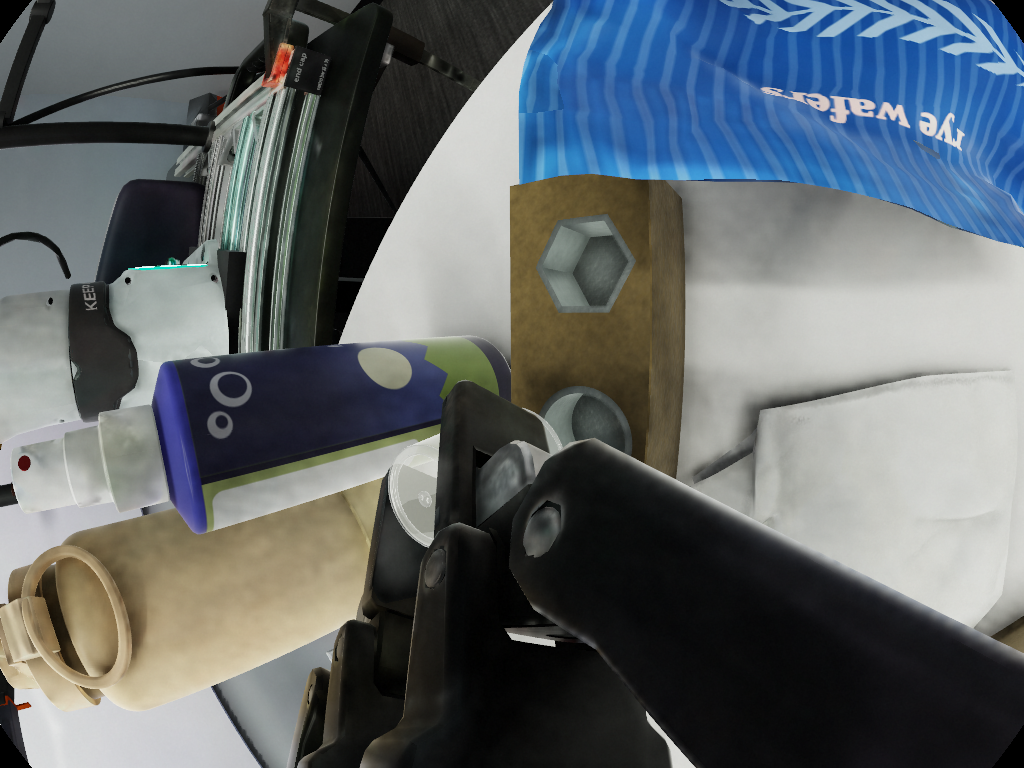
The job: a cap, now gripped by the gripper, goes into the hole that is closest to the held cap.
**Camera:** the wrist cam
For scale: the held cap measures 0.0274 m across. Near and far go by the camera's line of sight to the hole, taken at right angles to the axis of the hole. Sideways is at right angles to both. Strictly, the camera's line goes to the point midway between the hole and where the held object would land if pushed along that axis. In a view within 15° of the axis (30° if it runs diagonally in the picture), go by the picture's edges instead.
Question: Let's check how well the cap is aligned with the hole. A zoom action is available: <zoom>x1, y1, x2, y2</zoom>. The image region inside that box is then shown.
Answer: <zoom>350, 240, 720, 610</zoom>
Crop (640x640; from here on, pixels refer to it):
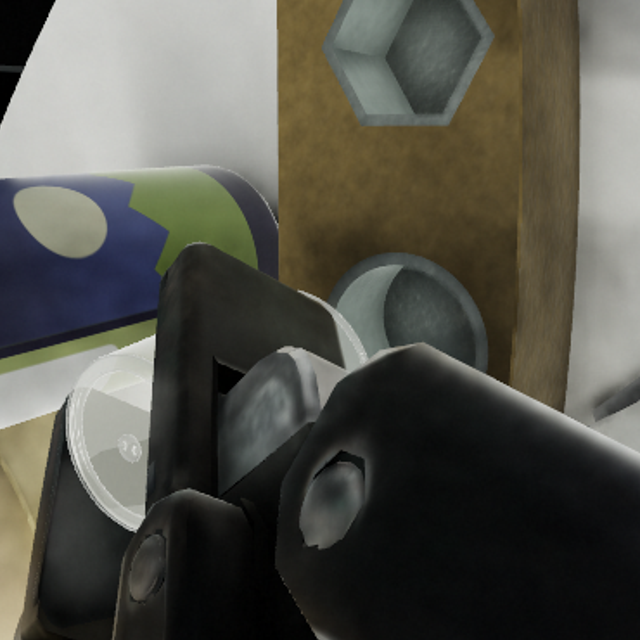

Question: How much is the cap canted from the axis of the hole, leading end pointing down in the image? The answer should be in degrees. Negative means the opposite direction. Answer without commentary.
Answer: 0

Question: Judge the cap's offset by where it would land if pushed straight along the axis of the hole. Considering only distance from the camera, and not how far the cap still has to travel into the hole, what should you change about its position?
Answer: Move it closer to the camera

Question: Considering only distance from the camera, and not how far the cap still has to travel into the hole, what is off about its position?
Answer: It is too far from the camera

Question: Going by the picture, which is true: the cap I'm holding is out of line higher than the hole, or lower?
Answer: higher

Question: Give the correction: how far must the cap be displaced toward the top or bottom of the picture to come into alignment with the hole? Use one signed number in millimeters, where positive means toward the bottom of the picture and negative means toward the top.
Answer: +2.4 mm

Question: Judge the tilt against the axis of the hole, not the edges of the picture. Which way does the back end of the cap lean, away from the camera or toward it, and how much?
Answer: Toward the camera, 6 degrees.

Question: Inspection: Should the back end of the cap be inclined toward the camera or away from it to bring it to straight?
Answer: The back end should be inclined 6° away from the camera.
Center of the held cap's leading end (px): (287, 382)
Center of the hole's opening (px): (400, 346)
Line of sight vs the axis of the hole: 31°
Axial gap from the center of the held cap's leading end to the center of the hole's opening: 29.9 mm
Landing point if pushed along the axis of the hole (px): (386, 337)
